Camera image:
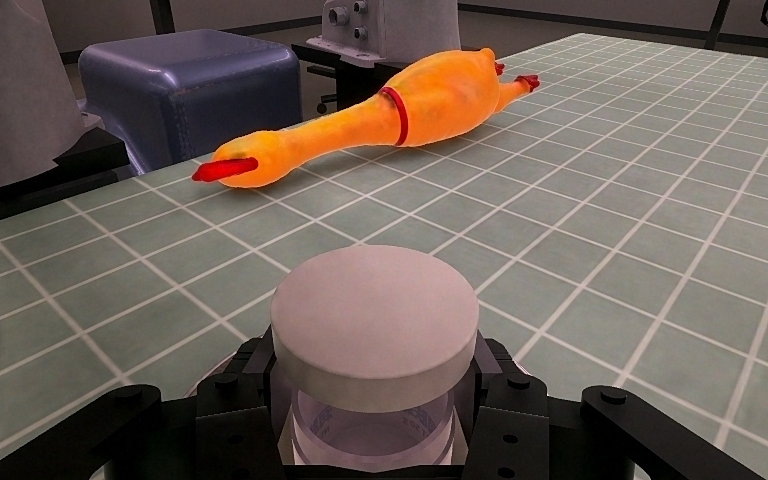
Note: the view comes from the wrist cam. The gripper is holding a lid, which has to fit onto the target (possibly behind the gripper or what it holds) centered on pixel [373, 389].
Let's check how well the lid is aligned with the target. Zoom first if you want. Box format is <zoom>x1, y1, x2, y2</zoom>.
<zoom>300, 190, 590, 480</zoom>
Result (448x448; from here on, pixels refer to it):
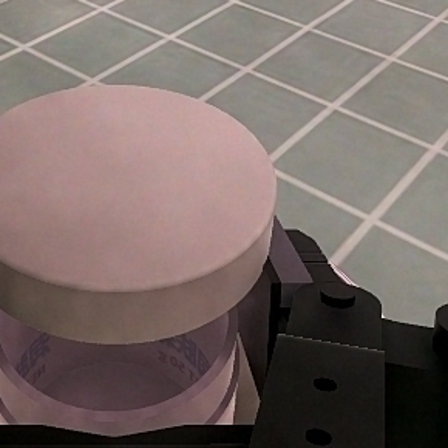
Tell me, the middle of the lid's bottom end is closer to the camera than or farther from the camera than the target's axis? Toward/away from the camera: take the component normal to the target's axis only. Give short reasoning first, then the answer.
Leading end at (115,220), target at (113,308)
Gap along the axis ≈ 18.1 mm
Pushed straight on, it lands at (114,294)
Its miss has a component of 13.5 px farther from the camera
Scale that way ≈ 4.2 px/mm
Offset = 13.5 / 4.2 = 3.2 mm
=> farther
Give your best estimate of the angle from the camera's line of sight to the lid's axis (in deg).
48°
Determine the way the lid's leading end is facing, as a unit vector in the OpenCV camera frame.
[-0.02, 0.85, 0.52]
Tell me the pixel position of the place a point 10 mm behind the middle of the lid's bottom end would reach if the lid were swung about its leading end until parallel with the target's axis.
(116,175)
